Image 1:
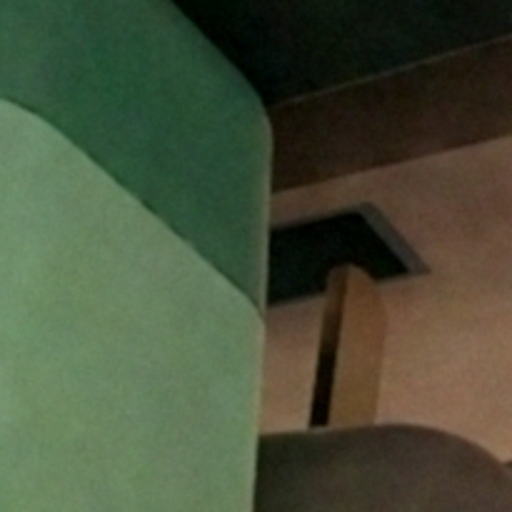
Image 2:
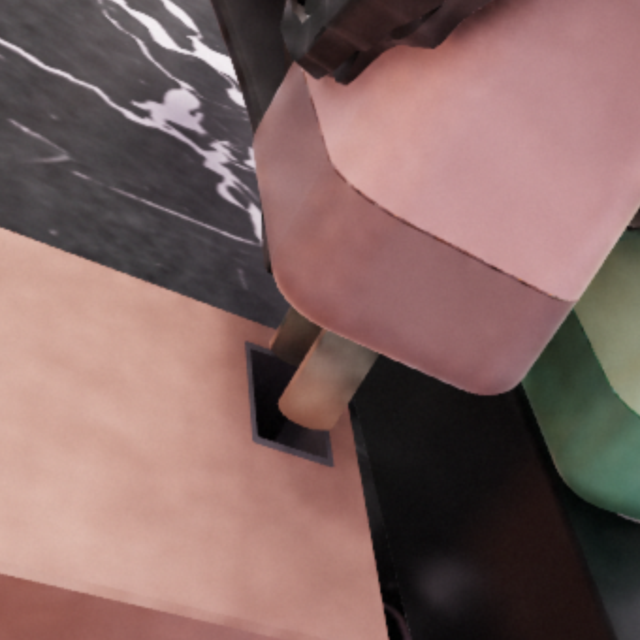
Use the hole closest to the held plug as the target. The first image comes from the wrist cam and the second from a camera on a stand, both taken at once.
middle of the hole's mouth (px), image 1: (269, 268)
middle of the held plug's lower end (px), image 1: (268, 290)
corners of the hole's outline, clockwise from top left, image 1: (127, 264), (357, 210), (412, 272), (189, 321)
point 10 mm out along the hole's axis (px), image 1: (263, 410)
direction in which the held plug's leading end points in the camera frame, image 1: [0.16, -0.86, 0.48]
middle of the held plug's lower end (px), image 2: (295, 391)
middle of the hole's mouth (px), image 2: (288, 402)
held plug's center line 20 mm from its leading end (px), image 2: (386, 242)
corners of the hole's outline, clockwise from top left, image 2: (250, 348), (315, 371), (328, 459), (257, 436)
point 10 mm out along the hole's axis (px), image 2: (329, 333)
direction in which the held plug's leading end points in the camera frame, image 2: [-0.55, 0.75, 0.37]
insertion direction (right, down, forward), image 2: [-0.54, 0.71, 0.46]
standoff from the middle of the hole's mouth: 2 mm
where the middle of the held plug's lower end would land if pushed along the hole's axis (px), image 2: (288, 402)
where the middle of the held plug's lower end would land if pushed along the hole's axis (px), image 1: (269, 268)
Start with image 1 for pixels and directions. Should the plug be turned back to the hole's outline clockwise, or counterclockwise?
counterclockwise
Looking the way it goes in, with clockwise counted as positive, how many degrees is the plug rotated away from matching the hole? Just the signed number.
+2
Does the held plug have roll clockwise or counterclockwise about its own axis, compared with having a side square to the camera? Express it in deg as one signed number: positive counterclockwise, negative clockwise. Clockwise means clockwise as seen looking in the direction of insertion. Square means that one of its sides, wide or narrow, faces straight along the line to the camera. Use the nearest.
+30
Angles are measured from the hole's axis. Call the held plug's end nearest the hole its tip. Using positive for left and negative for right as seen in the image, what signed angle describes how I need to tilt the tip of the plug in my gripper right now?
6°
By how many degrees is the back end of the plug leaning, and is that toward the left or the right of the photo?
6°, toward the left.
